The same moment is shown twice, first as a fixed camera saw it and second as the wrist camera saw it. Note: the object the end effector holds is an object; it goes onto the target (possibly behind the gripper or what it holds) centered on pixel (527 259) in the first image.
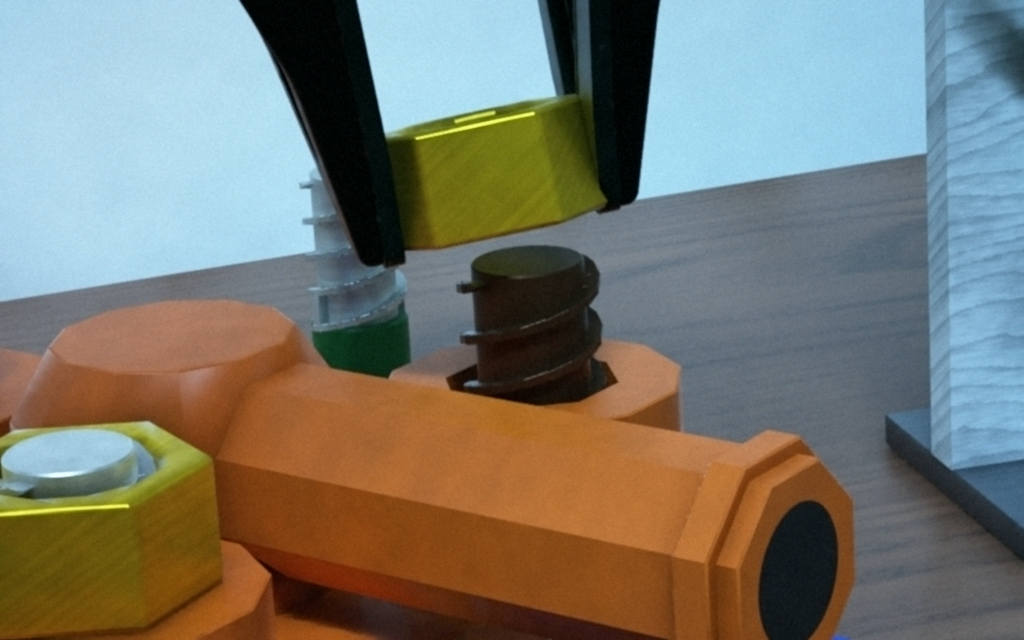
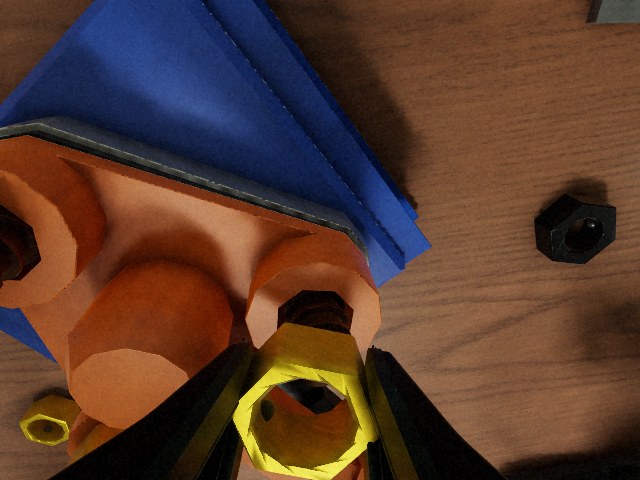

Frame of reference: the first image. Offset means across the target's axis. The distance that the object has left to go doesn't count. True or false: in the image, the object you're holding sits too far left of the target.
True
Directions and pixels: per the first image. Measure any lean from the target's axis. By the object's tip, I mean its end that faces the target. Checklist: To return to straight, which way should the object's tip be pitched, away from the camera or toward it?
The tip should be pitched 10.4° away from the camera.
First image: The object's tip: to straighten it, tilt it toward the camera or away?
Away, by 10.4°.
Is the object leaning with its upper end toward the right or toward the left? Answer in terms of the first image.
Its upper end is leaning toward the left.
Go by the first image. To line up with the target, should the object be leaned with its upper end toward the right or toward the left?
Its upper end should be leaned toward the right.
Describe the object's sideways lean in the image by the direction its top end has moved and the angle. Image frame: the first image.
Left, 8.6°
